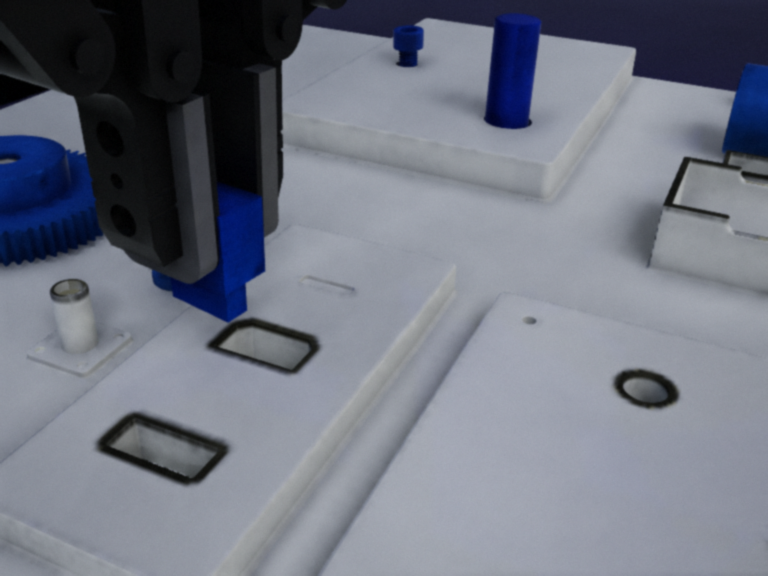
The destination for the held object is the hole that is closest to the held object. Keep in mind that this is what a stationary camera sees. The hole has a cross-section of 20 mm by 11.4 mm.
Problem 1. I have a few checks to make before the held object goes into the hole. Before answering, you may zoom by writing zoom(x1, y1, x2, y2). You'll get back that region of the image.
zoom(60, 170, 370, 480)
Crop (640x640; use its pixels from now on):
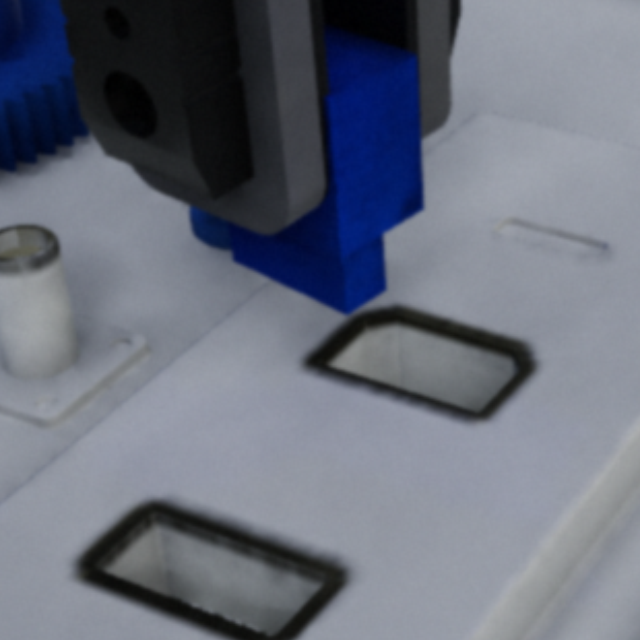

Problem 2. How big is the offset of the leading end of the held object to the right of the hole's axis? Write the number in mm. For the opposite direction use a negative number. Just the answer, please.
-10.9

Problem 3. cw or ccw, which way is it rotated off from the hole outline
cw

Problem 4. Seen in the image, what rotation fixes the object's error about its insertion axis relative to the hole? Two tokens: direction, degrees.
anticlockwise 10

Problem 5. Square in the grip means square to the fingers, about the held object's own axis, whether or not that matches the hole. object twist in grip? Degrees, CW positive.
+3°

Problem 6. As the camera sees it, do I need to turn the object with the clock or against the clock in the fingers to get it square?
against

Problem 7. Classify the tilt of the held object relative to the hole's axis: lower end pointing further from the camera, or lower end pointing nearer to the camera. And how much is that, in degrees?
Nearer, 1 degree
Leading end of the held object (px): (315, 271)
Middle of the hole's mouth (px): (426, 358)
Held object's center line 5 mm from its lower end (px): (312, 230)
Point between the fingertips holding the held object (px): (286, 91)
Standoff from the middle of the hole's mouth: 11.3 mm
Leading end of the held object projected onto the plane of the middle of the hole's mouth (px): (324, 358)
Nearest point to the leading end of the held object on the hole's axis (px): (421, 271)
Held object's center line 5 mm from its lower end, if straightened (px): (311, 231)
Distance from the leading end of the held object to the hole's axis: 11.0 mm
